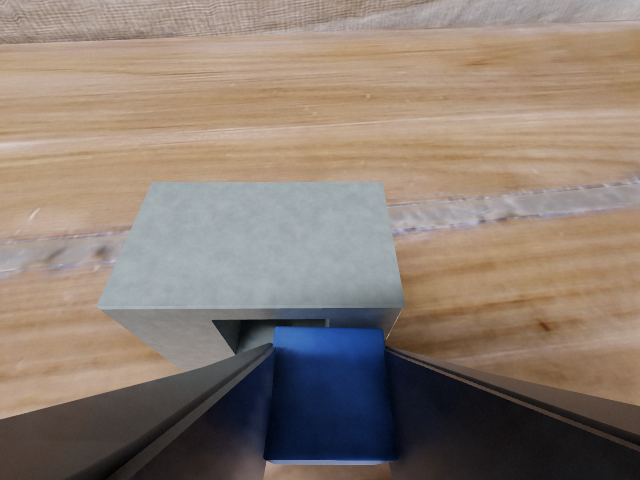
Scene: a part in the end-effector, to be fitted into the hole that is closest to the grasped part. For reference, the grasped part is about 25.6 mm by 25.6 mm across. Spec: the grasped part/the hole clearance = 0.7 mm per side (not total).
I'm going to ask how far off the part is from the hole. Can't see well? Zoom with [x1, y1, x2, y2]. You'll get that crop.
[140, 140, 480, 480]
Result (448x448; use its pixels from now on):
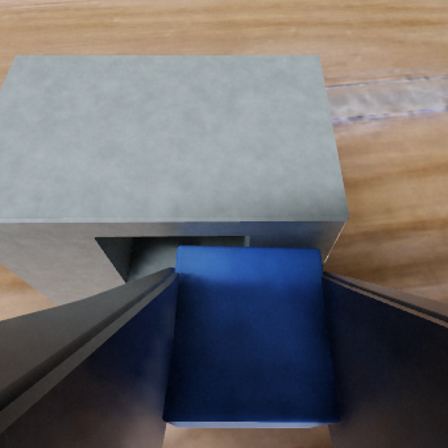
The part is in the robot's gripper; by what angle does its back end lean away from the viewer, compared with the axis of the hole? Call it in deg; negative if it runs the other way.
-1
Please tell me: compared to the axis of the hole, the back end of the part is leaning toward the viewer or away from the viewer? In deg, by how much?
Toward, 1 degree
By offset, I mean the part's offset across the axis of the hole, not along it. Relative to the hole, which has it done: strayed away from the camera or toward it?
away
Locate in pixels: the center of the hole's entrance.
[179, 262]
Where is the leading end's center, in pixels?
[245, 269]
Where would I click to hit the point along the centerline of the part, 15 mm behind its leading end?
[245, 353]
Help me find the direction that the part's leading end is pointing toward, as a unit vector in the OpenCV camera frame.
[0.00, -0.79, 0.61]
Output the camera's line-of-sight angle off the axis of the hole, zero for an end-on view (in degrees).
71 degrees
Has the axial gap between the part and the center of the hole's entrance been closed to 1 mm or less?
Yes
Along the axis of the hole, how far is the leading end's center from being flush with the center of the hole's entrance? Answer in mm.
1 mm
